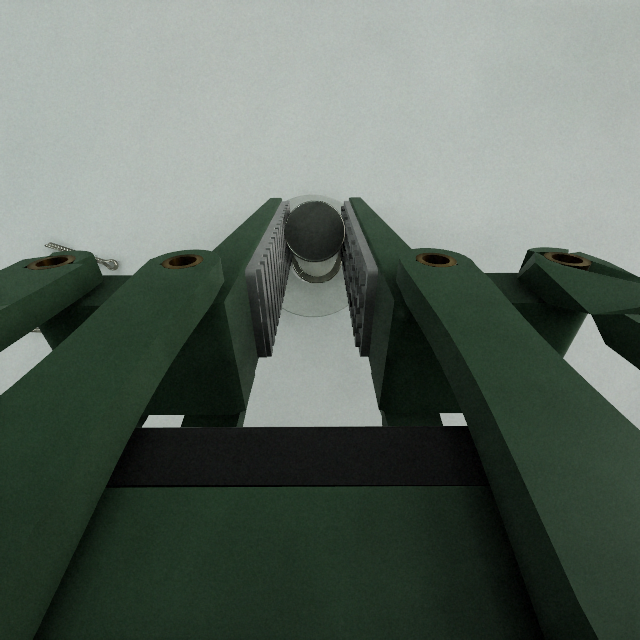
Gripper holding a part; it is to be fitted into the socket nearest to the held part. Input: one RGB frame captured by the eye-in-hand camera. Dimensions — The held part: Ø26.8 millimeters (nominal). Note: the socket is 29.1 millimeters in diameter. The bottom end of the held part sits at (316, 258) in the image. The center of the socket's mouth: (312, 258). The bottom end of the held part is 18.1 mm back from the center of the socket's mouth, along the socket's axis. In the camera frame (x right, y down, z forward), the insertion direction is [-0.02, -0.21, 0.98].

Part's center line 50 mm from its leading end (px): (315, 240)
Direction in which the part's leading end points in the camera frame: [0.00, -0.07, 1.00]
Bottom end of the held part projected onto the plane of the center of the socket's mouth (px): (316, 258)
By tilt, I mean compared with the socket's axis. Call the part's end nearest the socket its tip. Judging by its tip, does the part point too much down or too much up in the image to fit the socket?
down
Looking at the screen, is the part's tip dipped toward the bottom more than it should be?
Yes
